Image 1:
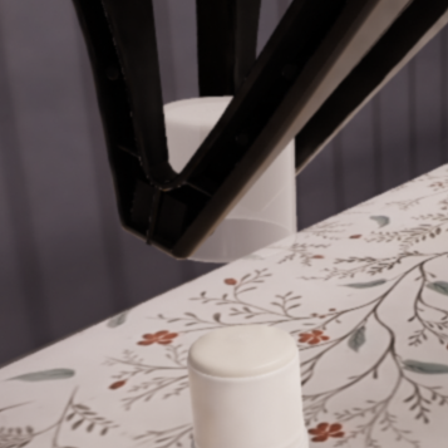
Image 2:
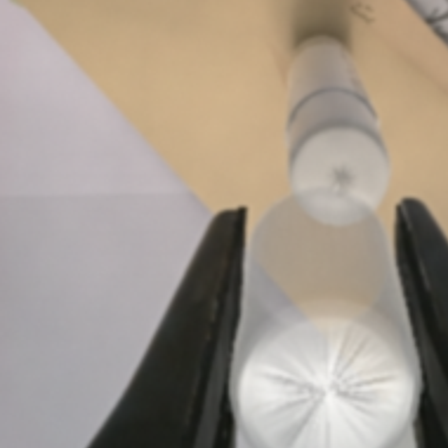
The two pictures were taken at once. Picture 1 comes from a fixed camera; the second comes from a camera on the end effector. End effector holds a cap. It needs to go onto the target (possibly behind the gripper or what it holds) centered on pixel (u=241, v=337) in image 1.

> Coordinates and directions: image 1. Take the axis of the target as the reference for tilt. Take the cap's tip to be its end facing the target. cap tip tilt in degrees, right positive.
-3

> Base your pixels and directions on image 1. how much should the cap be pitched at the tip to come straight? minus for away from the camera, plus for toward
+2°

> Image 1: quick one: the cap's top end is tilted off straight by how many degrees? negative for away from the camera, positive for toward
+2°

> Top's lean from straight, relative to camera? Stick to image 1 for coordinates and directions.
2° toward the camera.

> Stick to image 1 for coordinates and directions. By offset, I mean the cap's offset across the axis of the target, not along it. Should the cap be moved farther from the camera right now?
Yes

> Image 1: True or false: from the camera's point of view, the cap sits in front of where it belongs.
True

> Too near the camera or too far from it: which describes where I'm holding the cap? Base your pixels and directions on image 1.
Too near the camera.

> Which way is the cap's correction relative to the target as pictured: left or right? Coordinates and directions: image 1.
Right

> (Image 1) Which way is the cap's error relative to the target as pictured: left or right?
Left

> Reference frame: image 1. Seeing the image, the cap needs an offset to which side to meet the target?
The right
